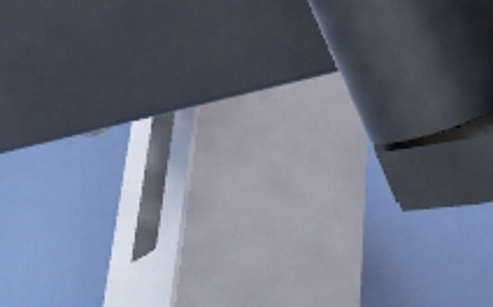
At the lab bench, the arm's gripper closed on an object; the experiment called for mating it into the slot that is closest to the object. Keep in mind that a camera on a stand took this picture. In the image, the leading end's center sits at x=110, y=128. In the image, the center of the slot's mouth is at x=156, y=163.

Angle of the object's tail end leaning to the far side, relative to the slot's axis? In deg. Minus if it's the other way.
8

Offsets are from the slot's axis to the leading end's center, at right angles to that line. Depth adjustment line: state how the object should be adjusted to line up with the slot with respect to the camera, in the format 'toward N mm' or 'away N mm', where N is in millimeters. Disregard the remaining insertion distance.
away 1.4 mm

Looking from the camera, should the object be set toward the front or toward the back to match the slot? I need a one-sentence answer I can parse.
It should be set toward the back.

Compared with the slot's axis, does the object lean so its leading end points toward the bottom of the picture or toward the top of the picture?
Down

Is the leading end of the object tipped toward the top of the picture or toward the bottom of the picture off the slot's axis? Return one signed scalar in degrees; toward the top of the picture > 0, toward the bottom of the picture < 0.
-19
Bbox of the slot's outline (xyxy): [130, 67, 181, 264]
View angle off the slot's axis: 67°
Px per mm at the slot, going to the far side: 3.2
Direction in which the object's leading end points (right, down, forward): [0.74, 0.67, 0.09]
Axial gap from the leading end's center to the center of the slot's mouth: 8.1 mm
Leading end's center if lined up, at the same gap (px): x=100, y=139
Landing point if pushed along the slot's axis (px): x=166, y=151
